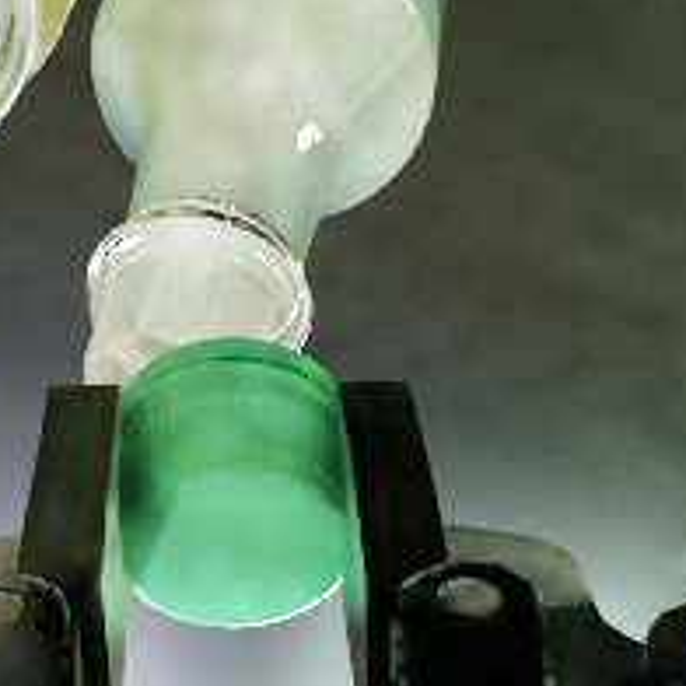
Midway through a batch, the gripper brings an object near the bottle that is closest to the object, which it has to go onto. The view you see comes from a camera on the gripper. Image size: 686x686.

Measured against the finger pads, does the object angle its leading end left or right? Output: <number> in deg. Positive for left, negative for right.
0

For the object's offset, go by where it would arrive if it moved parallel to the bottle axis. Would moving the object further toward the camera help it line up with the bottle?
No

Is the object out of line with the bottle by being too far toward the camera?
Yes

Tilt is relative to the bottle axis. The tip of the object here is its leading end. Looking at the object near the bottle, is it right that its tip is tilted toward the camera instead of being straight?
No

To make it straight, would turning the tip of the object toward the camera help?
Yes

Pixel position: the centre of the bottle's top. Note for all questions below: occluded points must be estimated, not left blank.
(171, 398)

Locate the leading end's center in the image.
(231, 424)

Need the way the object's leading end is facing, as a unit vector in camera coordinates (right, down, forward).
[-0.01, -0.66, 0.75]

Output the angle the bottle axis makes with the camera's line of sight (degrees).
44°

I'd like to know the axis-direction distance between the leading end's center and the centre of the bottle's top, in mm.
4.9 mm

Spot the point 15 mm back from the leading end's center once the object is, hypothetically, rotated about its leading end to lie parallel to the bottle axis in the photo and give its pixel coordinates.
(207, 526)

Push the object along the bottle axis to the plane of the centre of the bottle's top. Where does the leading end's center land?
(238, 393)
